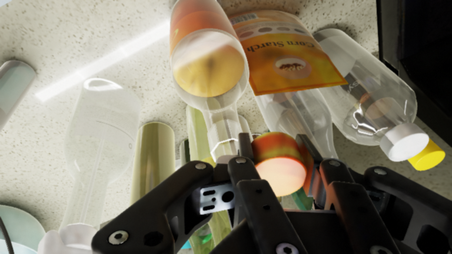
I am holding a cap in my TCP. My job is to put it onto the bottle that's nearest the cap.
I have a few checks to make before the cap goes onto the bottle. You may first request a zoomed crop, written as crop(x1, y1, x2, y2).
crop(160, 40, 340, 220)
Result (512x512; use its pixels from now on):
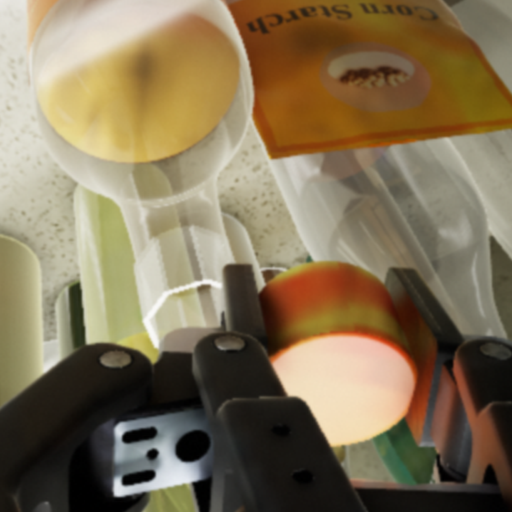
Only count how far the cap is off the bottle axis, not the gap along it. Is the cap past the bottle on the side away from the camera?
No
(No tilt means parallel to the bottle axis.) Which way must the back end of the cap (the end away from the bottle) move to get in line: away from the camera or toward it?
Away from the camera
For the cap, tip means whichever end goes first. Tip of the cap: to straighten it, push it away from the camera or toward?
Toward
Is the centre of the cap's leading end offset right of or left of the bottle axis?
Right
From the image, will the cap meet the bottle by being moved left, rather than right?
Yes
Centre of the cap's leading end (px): (320, 316)
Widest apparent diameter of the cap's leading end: 144 px
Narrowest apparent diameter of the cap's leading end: 108 px
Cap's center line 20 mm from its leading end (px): (333, 383)
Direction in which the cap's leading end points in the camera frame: [0.02, -0.58, 0.82]
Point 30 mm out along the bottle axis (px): (224, 427)
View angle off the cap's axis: 41 degrees
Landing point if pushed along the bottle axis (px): (305, 277)
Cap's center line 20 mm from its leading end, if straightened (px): (351, 390)
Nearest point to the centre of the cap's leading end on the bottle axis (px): (207, 359)
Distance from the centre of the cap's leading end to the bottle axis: 26 mm
